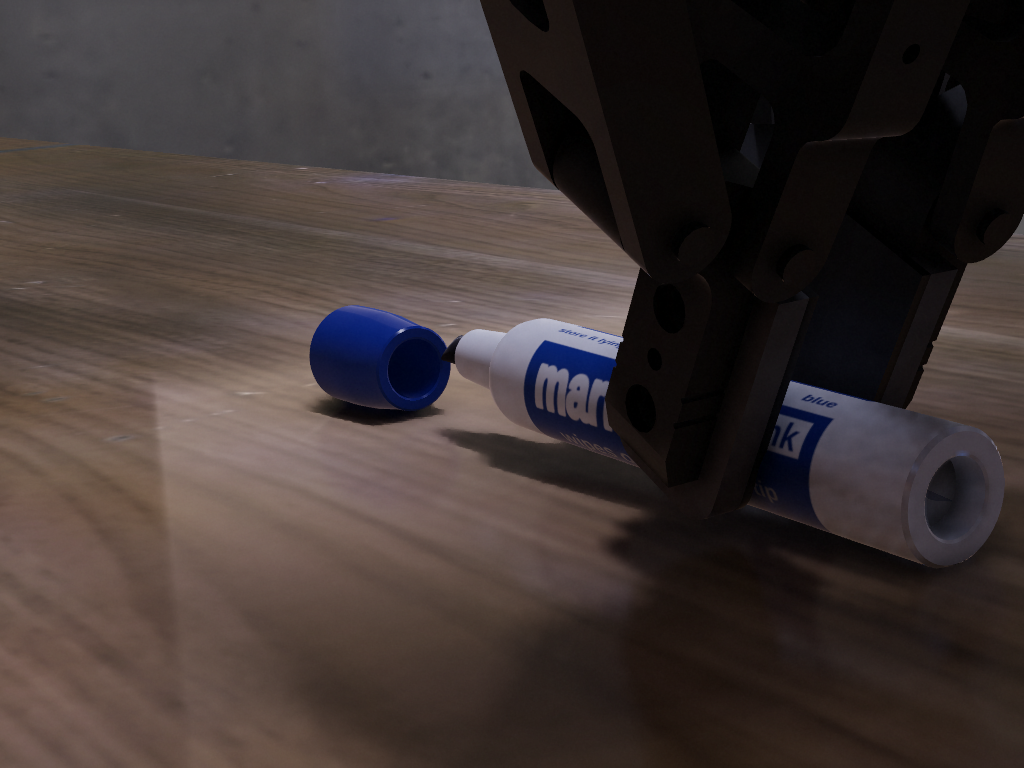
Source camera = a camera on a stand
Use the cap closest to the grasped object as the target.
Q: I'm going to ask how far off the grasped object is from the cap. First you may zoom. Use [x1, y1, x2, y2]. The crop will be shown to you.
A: [300, 190, 560, 450]
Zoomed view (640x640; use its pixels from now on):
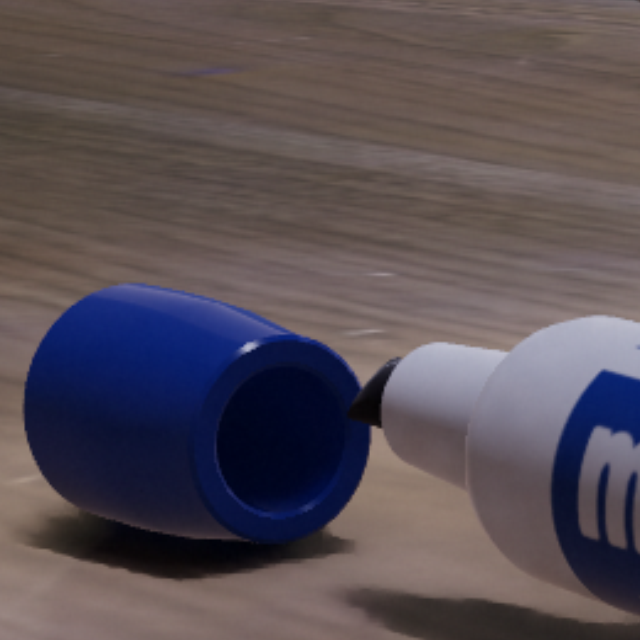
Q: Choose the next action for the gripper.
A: Swing the grasped object's rear end 2.1° up in the image and 2.1° towards the camera, pivoting on its leading end. Shift the grasped object 4.3 mm down in the image. Then push it straight in.
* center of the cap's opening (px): (283, 440)
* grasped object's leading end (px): (357, 396)
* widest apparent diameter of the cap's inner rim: 148 px
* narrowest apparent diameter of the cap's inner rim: 125 px
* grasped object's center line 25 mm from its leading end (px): (560, 457)
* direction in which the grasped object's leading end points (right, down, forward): [-0.56, -0.18, 0.81]
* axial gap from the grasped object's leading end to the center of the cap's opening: 11.4 mm
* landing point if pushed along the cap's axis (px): (276, 377)
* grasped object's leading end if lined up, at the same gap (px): (364, 460)
